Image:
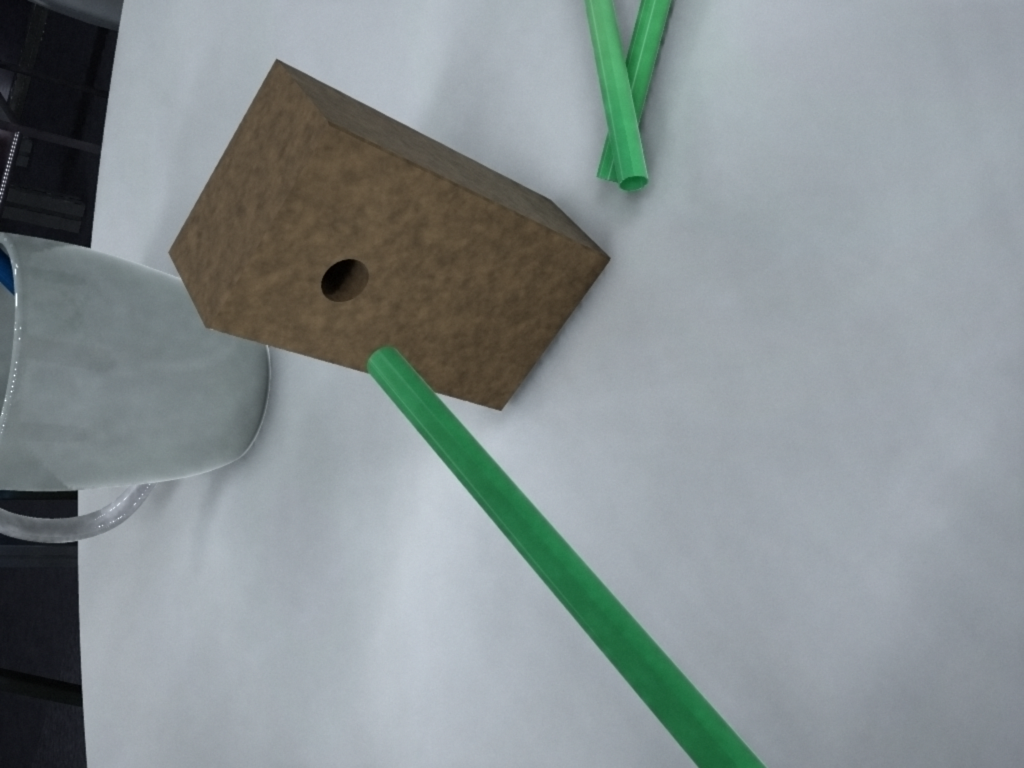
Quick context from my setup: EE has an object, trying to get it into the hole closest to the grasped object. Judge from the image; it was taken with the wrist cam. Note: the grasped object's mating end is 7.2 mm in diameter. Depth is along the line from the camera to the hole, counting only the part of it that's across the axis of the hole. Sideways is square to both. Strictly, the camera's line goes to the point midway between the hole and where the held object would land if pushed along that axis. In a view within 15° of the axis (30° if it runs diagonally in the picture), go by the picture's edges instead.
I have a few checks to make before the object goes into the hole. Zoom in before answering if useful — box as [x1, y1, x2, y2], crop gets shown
[200, 160, 520, 480]
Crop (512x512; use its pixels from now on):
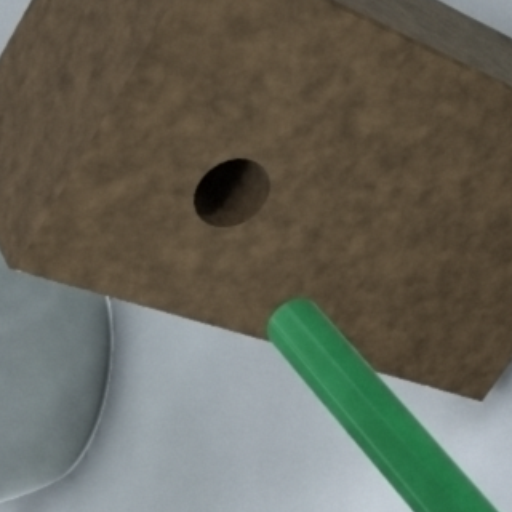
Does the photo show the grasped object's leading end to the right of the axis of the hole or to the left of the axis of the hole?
left
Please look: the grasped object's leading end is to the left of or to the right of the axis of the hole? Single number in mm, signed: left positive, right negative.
3
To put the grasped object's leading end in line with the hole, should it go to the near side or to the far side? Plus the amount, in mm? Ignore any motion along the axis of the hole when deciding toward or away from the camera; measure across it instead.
4 mm to the far side
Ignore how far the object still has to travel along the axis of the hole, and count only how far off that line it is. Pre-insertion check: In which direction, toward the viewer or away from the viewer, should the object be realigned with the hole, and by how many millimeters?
Away from the viewer, 4 mm
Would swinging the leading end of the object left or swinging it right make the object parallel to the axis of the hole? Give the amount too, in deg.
5° right
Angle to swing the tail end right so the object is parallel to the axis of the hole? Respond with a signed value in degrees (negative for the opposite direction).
-5
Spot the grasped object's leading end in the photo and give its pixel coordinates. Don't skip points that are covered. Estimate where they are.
[292, 322]
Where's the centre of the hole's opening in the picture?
[232, 193]
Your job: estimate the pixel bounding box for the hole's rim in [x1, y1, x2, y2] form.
[193, 158, 270, 227]
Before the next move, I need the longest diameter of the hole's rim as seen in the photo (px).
81
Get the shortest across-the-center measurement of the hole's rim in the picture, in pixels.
63
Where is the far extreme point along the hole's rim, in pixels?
[249, 219]
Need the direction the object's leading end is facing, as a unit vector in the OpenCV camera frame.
[-0.55, -0.56, 0.62]
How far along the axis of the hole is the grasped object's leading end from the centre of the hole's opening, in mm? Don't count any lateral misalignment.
32 mm
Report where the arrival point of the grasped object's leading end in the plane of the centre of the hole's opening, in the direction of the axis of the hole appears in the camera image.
[201, 187]
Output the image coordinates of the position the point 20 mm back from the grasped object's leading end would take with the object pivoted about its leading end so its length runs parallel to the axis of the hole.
[359, 422]
